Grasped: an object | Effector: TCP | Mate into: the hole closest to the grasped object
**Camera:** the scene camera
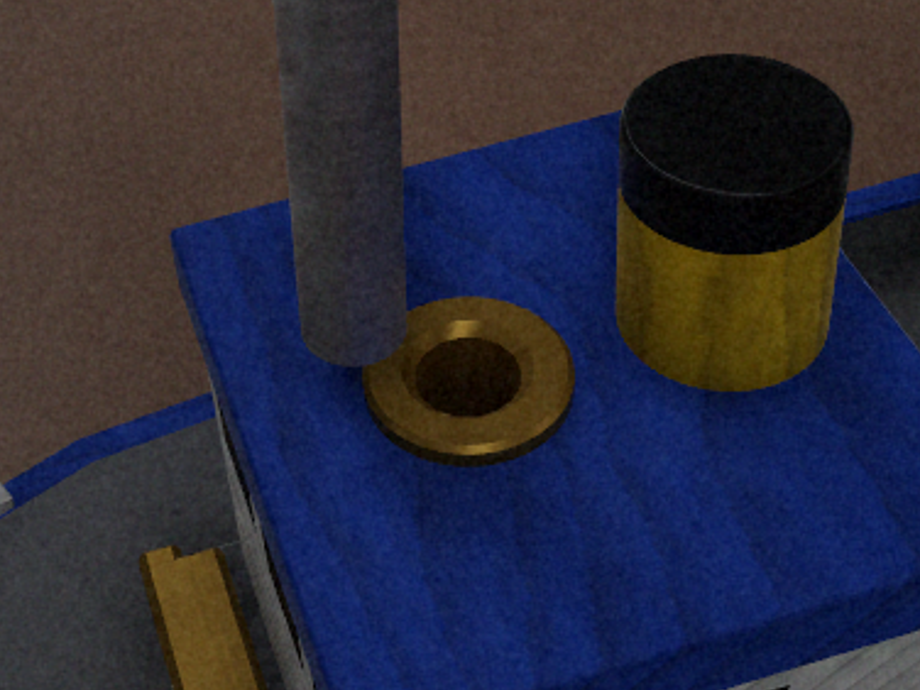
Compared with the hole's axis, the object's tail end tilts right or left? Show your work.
Leading end at (354, 343)
30 mm back along its center line: (336, 27)
If it were straight, that would be at (319, 27)
The difference has a component of 17.7 px right
At about 15.39 px/mm, that's 17.7 / 15.39 = 1.2 mm
Its tail end leans asin(1.2 / 30) = 2° that way, so its leading end points left
=> right

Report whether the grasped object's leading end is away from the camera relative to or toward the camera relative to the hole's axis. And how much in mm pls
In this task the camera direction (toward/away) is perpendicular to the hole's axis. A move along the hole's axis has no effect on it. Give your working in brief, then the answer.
Leading end at (354, 343), hole at (467, 367)
Gap along the axis ≈ 8.8 mm
Pushed straight in, it lands at (363, 419)
Its miss has a component of 44.3 px toward the camera
Scale that way ≈ 9.48 px/mm
Offset = 44.3 / 9.48 = 4.7 mm
=> toward, 4.7 mm

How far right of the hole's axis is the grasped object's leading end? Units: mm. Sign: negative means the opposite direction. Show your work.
Leading end at (354, 343), hole at (467, 367)
Gap along the axis ≈ 8.8 mm
Pushed straight in, it lands at (363, 419)
Its miss has a component of 107.9 px left
Scale that way ≈ 12.6 px/mm
Offset = 107.9 / 12.6 = 8.6 mm
=> -8.6

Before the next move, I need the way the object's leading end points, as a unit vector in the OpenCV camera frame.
[0.09, 0.76, 0.65]

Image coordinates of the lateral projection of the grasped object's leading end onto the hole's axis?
(463, 291)
